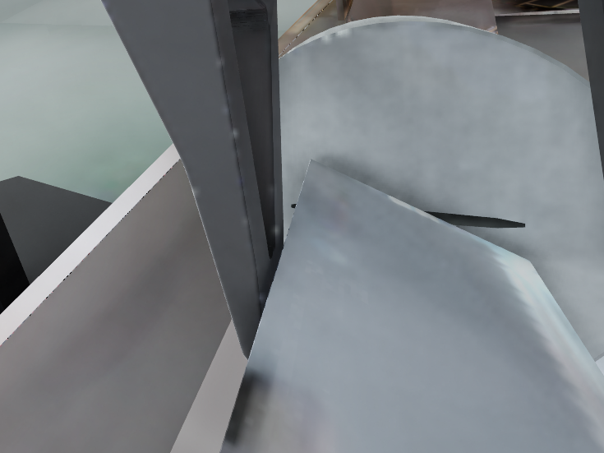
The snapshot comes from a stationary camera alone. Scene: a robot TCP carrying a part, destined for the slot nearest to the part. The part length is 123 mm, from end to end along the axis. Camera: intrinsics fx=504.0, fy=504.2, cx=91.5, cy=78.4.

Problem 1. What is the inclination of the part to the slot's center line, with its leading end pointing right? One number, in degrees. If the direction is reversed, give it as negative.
-1
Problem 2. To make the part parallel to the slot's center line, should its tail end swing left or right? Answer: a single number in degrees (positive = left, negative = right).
1
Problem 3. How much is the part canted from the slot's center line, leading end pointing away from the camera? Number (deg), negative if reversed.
0
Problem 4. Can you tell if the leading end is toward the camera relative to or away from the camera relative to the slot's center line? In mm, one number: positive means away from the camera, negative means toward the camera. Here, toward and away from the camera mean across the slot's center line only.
-3.1
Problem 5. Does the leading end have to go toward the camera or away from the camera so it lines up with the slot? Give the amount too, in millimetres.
3.1 mm away
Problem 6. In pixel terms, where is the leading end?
(411, 206)
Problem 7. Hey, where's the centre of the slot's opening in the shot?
(397, 214)
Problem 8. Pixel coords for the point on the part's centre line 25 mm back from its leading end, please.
(422, 253)
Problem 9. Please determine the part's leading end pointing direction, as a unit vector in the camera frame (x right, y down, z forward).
[0.46, -0.14, 0.87]
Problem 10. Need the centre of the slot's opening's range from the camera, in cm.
14.9 cm
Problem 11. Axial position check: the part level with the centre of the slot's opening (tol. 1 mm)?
no
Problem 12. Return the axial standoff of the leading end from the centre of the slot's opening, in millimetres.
3.1
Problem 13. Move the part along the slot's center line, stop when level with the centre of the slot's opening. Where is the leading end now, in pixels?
(410, 202)
